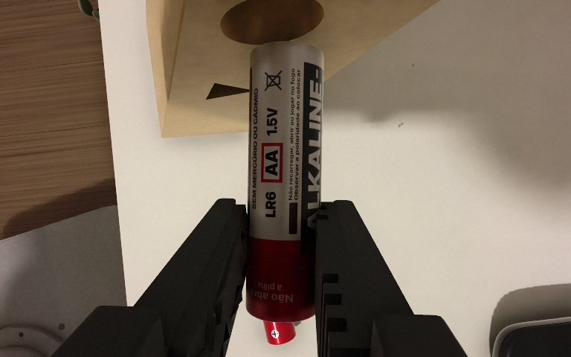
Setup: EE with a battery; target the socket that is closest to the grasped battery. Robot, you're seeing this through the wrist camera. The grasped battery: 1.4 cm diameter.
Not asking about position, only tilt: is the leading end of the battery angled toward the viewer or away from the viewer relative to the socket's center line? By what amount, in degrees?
1° toward
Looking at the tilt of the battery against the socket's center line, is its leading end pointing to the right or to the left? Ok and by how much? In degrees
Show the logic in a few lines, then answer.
Leading end at (286, 53)
50 mm back along its center line: (282, 314)
If it were straight, that would be at (323, 313)
The difference has a component of 40.6 px to the left
At about 5.24 px/mm, that's 40.6 / 5.24 = 7.7 mm
Its rear end leans asin(7.7 / 50) = 9° that way, so its leading end points to the right
Final answer: 9° right
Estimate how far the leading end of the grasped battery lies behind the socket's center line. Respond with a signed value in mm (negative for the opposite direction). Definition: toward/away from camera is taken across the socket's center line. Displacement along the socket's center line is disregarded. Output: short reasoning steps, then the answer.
Leading end at (286, 53), socket at (272, 22)
Gap along the axis ≈ 3.2 mm
Pushed straight in, it lands at (284, 36)
Its miss has a component of 15.1 px away from the viewer
Scale that way ≈ 2.44 px/mm
Offset = 15.1 / 2.44 = 6.2 mm
Final answer: +6.2
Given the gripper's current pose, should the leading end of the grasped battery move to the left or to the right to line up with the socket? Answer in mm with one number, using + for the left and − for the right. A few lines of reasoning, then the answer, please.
Leading end at (286, 53), socket at (272, 22)
Gap along the axis ≈ 3.2 mm
Pushed straight in, it lands at (284, 36)
Its miss has a component of 10.2 px to the right
Scale that way ≈ 5.49 px/mm
Offset = 10.2 / 5.49 = 1.9 mm
Final answer: +1.9
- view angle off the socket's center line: 65°
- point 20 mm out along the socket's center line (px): (288, 136)
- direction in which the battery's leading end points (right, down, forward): [0.02, -1.00, -0.01]
